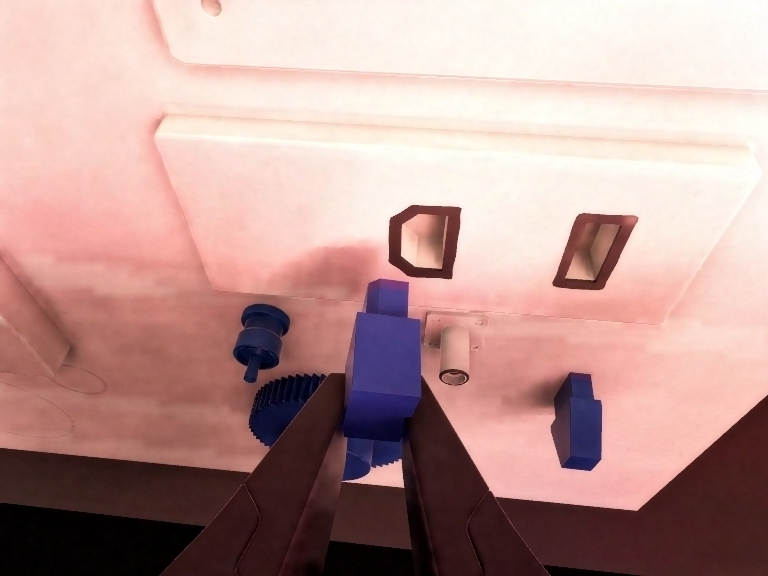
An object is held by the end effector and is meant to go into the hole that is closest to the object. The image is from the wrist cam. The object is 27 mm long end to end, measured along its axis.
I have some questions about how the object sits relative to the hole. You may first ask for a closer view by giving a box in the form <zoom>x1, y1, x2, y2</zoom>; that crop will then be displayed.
<zoom>240, 180, 600, 540</zoom>
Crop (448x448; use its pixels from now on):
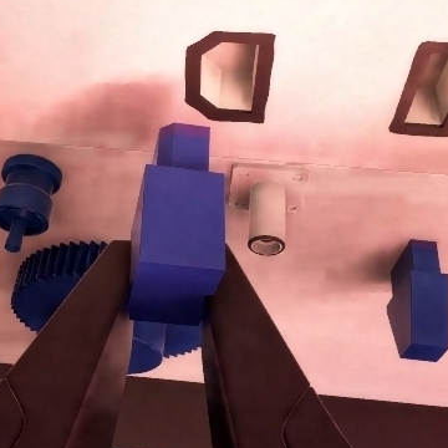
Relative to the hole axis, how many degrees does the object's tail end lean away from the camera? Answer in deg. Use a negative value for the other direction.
1
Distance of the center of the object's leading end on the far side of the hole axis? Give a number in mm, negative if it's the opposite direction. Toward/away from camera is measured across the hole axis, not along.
3.2
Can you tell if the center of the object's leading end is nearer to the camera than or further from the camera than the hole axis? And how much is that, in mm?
3.2 mm further
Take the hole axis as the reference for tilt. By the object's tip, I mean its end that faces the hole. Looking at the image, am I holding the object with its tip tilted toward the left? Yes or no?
Yes
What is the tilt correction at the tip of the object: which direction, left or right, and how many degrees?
Right, 4°
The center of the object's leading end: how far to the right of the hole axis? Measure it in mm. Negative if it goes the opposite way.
-7.5
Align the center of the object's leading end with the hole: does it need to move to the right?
Yes
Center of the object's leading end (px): (177, 152)
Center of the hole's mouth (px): (227, 79)
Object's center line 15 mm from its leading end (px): (174, 229)
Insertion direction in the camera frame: [0.10, -0.78, 0.62]
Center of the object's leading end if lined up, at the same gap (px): (222, 146)
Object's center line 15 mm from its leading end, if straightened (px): (168, 227)
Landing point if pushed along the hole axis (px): (185, 87)
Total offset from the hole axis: 8.2 mm
